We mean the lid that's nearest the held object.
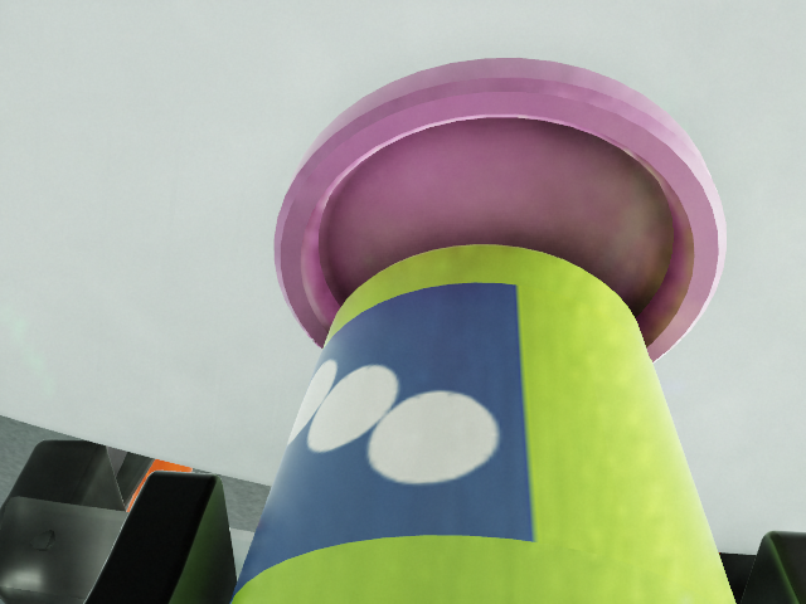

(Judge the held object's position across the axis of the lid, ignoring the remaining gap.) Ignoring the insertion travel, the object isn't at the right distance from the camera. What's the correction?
Bring it closer to the camera.
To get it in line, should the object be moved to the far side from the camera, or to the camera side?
To the camera side, 10.5 mm.
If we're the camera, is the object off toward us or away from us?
away from us
